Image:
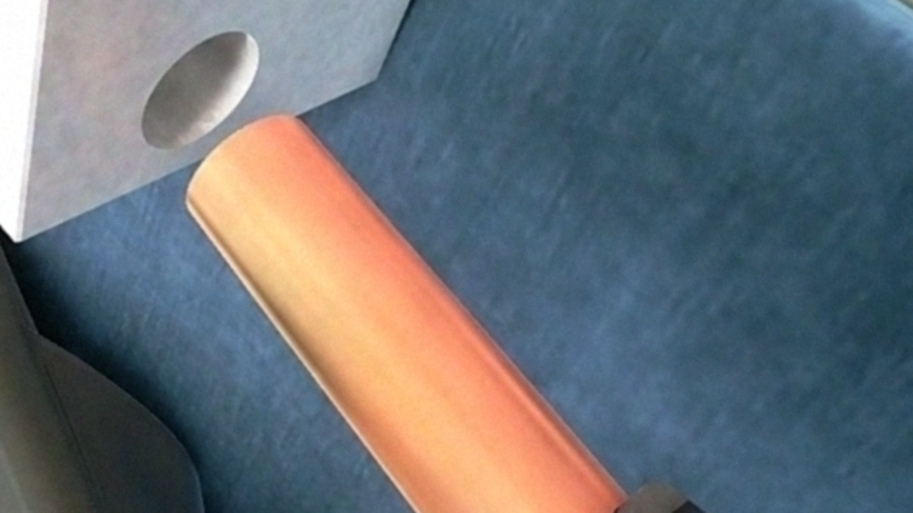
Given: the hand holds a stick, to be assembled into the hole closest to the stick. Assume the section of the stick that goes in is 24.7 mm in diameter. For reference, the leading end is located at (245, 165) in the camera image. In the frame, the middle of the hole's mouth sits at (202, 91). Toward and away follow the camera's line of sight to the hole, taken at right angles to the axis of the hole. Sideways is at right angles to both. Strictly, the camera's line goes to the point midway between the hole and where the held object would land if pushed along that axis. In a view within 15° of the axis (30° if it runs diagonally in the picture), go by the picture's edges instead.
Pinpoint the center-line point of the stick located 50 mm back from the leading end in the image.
(430, 393)
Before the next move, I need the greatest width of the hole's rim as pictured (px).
149 px
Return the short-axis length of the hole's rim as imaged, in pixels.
74 px
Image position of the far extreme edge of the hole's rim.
(226, 116)
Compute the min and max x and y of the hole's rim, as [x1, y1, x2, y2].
[141, 31, 258, 149]
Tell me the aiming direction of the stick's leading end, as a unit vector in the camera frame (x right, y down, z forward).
[-0.61, -0.70, 0.36]
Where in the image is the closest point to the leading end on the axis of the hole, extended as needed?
(256, 143)
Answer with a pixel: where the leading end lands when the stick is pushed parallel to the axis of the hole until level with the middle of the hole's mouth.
(193, 113)
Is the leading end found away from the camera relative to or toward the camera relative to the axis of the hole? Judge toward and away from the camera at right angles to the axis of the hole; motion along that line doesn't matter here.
Away
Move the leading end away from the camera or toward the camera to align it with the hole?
Toward
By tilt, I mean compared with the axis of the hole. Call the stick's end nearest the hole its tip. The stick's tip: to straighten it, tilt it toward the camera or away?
Toward, by 2°.
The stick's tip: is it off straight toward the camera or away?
Away, by 2°.
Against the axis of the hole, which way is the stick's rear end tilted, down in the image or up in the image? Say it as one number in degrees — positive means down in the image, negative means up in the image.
6
